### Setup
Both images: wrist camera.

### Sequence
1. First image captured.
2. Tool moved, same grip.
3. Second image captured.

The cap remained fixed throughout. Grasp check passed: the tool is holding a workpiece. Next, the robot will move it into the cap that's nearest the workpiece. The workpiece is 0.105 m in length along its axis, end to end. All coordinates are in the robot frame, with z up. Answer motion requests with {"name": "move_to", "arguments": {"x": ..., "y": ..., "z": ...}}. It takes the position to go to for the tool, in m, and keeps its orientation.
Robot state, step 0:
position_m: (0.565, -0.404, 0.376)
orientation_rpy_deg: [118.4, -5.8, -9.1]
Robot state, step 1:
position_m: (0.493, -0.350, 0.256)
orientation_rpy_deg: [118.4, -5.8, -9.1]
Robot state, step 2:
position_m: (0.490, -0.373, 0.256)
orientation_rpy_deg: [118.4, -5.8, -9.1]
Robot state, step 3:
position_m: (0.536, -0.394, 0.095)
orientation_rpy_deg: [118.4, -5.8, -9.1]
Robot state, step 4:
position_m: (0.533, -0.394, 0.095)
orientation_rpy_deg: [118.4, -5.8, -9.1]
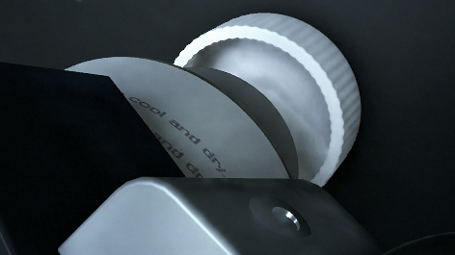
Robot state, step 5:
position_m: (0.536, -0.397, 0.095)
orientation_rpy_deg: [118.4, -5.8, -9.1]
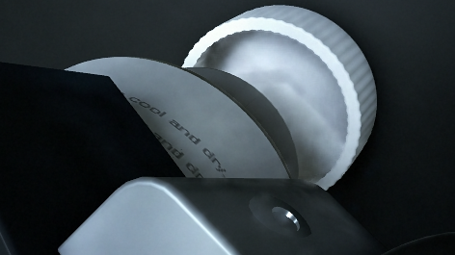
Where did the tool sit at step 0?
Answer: (0.565, -0.404, 0.376)
